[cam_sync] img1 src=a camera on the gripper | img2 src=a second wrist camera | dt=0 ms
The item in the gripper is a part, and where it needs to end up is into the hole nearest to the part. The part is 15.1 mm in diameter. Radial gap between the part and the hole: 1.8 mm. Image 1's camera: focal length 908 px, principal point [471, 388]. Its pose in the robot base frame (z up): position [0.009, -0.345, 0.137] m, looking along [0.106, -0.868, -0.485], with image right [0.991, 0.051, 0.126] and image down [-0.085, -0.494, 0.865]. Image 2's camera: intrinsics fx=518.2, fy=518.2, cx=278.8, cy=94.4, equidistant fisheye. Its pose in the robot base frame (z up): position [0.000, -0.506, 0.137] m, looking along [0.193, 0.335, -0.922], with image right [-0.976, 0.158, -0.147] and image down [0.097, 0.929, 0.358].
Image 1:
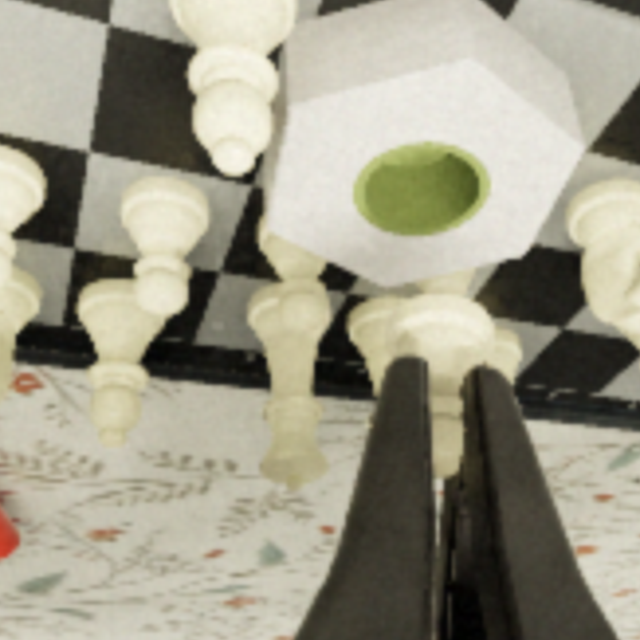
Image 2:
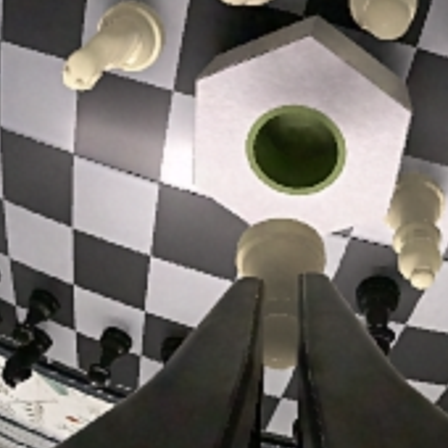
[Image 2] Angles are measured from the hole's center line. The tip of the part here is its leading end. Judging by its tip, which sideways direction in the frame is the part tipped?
Left
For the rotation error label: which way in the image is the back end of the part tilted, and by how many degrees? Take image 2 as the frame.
Right, 9°
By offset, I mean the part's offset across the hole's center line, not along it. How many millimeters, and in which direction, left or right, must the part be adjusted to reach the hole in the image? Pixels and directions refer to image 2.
1.8 mm, left
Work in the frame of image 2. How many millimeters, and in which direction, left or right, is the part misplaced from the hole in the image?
1.8 mm, right
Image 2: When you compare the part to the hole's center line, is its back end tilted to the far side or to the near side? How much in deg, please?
5° to the far side
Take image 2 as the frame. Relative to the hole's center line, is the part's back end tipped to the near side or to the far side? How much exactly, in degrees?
5° to the far side
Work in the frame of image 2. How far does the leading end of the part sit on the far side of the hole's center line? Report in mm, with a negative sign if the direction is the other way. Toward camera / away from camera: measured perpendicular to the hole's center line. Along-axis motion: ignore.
+3.8
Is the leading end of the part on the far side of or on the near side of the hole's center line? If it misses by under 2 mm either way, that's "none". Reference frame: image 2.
far side
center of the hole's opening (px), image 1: [422, 192]
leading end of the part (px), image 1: [440, 328]
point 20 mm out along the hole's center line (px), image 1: [435, 293]
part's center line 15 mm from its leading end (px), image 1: [439, 414]
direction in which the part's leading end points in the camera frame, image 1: [-0.01, -0.80, 0.60]
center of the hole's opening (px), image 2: [295, 152]
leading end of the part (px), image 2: [281, 249]
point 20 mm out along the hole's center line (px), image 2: [282, 201]
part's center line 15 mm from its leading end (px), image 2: [280, 317]
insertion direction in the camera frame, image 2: [0.15, -0.36, 0.92]
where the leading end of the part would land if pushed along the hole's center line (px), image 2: [300, 168]
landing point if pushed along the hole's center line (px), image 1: [419, 174]
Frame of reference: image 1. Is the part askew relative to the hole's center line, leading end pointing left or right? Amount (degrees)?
6° right
